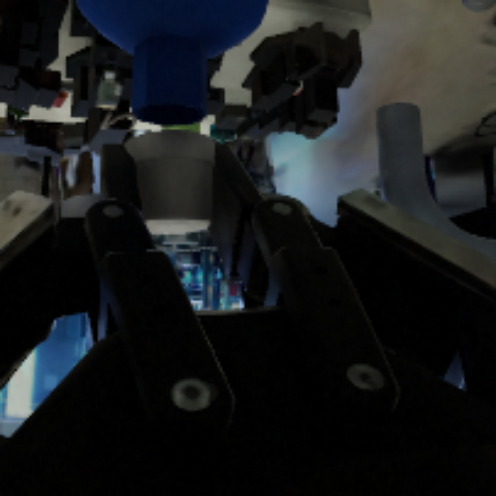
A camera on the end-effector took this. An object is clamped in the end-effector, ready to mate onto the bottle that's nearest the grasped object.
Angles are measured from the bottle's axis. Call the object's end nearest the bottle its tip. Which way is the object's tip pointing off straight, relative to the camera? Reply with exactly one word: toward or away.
away
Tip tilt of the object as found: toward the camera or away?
As found, the tip is tilted 3° away from the camera.
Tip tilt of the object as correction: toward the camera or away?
As correction, the tip should be tilted 3° toward the camera.
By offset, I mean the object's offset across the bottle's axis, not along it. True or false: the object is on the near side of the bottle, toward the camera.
False
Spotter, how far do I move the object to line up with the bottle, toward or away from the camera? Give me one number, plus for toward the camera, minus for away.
+10 mm
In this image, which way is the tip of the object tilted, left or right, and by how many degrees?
Left, 4 degrees
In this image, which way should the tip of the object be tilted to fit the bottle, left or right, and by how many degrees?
Right, 4 degrees
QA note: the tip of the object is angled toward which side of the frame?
Left
